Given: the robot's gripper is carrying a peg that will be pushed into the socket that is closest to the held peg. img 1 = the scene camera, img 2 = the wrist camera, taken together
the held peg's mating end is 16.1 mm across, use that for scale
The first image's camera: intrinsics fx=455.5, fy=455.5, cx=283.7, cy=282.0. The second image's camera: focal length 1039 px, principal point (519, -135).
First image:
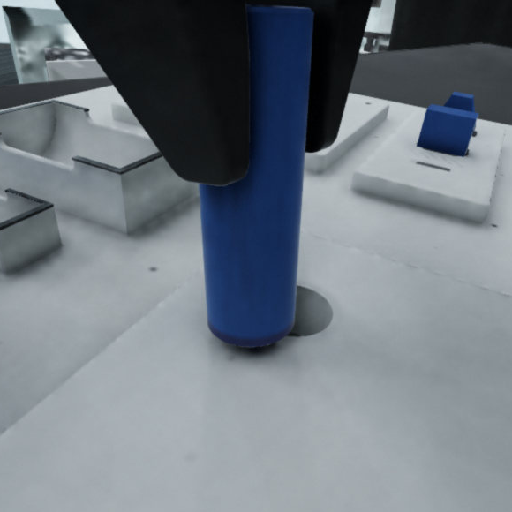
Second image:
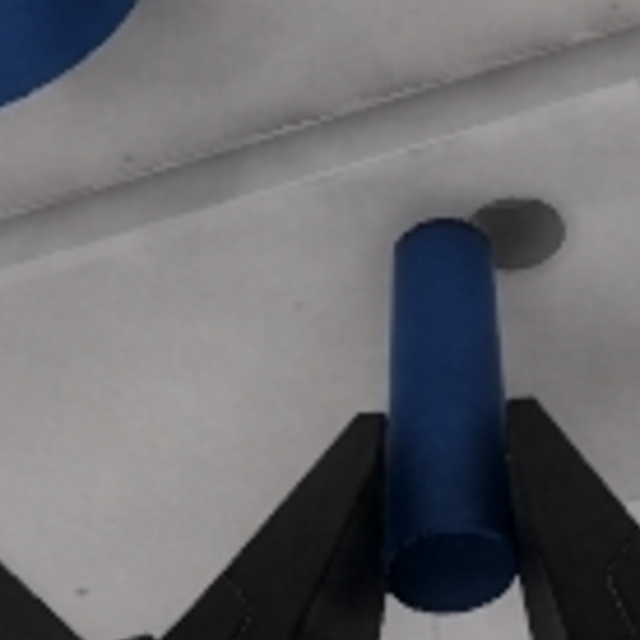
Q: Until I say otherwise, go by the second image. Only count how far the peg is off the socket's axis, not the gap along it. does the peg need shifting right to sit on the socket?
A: yes
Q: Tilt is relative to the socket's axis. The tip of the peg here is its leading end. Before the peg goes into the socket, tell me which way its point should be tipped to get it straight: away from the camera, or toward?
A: Toward
